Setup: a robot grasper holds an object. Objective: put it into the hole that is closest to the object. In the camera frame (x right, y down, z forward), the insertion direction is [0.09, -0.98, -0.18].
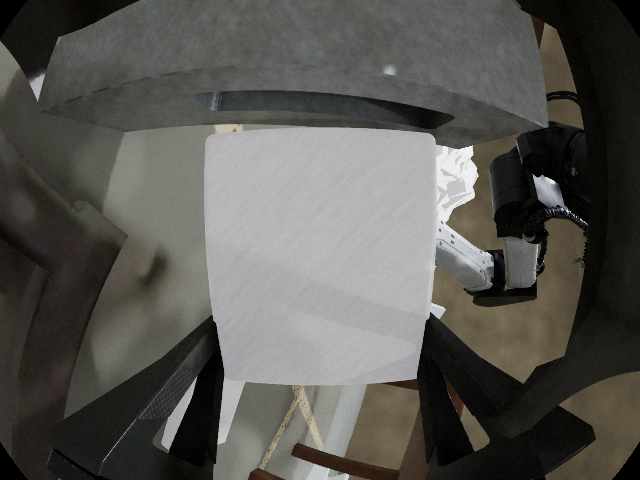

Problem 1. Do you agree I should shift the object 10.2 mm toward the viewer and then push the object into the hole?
Not yet. Swing the object's rear end 5° to the left and 4° away from the viewer, pivoting on its leading end. Then make that move, and push it straight in.
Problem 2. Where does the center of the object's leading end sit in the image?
(320, 132)
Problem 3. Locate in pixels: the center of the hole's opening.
(322, 104)
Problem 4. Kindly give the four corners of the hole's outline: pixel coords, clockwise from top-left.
(188, 94), (458, 116), (432, 130), (212, 111)
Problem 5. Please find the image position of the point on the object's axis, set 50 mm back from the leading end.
(321, 267)
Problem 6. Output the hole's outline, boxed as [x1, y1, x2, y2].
[188, 94, 458, 130]
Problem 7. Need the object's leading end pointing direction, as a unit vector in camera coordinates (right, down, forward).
[0.00, -0.99, -0.12]
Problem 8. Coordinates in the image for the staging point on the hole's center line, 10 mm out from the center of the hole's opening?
(320, 132)
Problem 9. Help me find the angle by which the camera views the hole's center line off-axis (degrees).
71°
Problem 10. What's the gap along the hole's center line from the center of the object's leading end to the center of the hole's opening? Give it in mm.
7.8 mm
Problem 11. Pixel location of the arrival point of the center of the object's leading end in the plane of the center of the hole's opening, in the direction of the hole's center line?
(322, 113)
